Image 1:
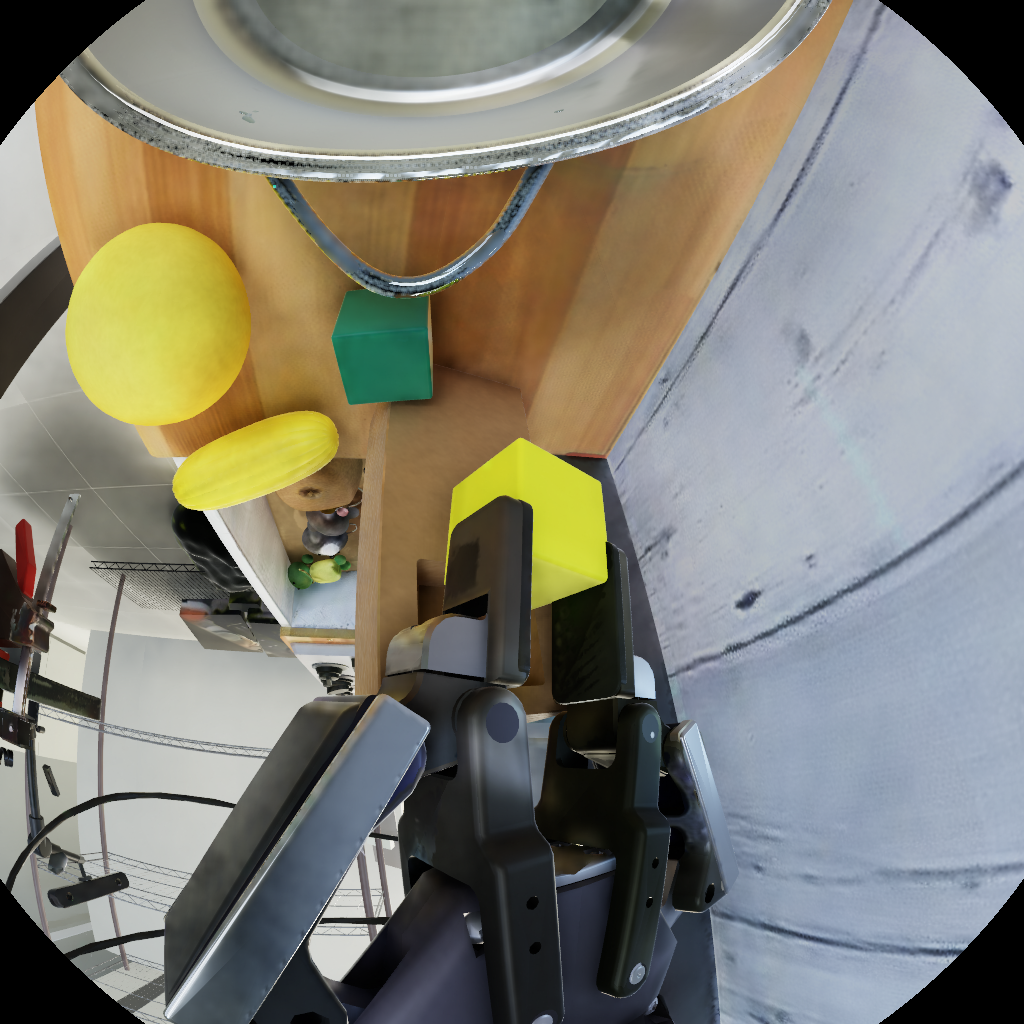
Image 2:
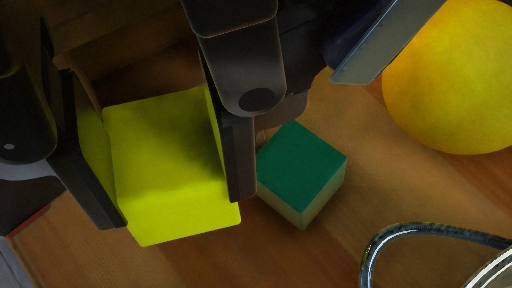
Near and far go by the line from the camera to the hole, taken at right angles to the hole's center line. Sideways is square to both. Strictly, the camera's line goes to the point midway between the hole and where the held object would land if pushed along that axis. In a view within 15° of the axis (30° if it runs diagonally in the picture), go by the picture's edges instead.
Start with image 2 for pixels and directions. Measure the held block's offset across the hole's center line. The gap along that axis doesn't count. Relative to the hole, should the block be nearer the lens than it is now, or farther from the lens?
Nearer

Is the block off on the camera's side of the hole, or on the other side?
the other side

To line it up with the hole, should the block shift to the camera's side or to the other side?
the camera's side

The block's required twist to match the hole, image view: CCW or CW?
CCW

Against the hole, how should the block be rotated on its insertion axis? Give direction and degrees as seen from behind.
Anticlockwise 5°

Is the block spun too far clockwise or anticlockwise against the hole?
clockwise

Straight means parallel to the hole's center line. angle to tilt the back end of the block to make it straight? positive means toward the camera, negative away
-6°

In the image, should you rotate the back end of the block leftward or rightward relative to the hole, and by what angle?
Rightward, 12°

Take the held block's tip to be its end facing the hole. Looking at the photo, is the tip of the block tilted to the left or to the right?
To the right.
